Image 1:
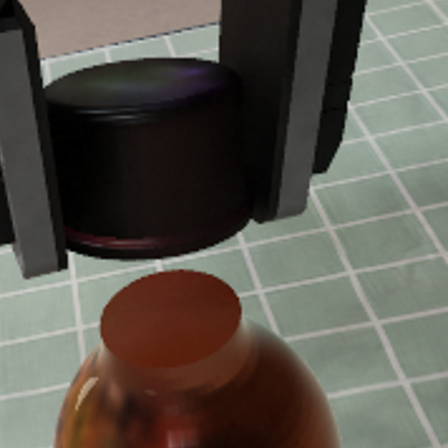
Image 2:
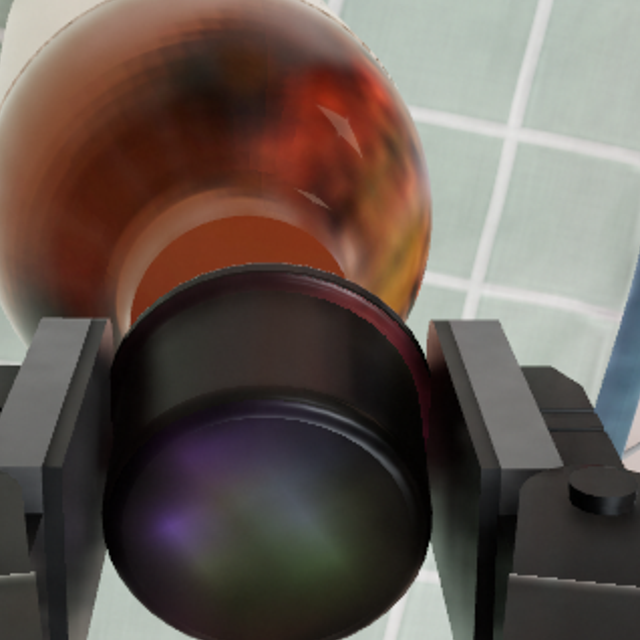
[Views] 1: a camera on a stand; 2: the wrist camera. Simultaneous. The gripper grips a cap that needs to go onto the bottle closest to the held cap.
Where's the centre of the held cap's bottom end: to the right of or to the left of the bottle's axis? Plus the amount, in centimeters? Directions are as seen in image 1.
0.04 cm left
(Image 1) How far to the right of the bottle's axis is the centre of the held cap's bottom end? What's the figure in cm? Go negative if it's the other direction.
-0.04
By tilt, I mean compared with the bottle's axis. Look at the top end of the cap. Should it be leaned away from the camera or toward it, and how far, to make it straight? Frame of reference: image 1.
Toward the camera, 12.3 degrees
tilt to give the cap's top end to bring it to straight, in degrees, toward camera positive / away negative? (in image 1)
+12.3°
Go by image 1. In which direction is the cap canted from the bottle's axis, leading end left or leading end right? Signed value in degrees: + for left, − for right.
5.6
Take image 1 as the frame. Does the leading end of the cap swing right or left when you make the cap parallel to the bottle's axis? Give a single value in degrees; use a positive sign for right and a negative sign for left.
5.6
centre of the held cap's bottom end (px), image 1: (148, 216)
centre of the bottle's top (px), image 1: (169, 316)
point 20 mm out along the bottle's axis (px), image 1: (153, 226)
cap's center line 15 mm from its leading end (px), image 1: (141, 121)
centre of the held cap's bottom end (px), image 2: (270, 403)
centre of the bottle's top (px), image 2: (242, 323)
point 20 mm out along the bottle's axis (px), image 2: (264, 393)
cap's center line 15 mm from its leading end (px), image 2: (267, 495)
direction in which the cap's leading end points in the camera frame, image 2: [0.03, -0.47, 0.88]
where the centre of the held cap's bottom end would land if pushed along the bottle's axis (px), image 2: (245, 324)
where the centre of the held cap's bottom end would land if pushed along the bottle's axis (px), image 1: (167, 316)
